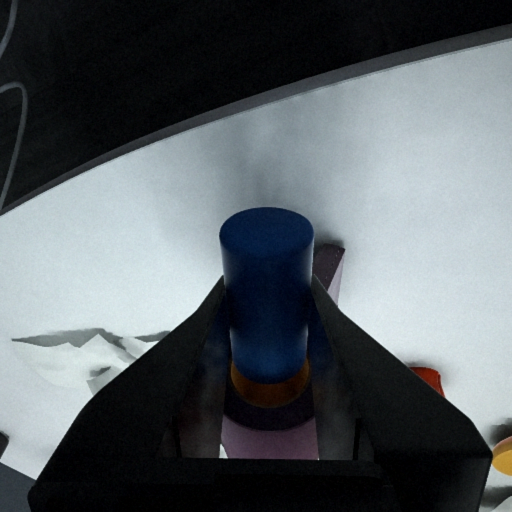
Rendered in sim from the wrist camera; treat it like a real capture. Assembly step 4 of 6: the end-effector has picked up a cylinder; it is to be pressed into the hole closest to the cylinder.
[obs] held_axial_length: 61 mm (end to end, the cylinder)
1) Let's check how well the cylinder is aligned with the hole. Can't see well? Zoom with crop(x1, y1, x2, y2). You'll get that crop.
crop(160, 200, 410, 450)
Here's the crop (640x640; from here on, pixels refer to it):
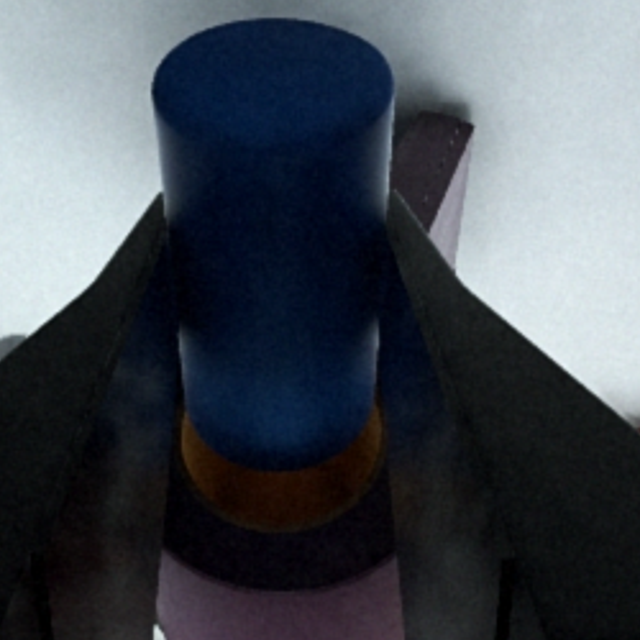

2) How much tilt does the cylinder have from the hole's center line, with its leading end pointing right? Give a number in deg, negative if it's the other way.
-1

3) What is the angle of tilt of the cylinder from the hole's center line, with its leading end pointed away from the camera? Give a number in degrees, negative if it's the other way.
-5

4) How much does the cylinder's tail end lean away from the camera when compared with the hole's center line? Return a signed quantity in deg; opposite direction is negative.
+5

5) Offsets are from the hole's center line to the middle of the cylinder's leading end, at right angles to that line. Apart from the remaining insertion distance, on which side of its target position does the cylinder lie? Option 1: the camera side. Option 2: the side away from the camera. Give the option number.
2

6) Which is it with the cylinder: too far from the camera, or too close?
Too far from the camera, 5.5 mm.
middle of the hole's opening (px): (281, 429)
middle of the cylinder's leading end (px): (280, 395)
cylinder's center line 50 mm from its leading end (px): (275, 145)
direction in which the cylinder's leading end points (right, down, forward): [0.03, 0.80, 0.60]
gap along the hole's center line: 1.1 mm
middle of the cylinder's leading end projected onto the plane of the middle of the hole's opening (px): (280, 399)
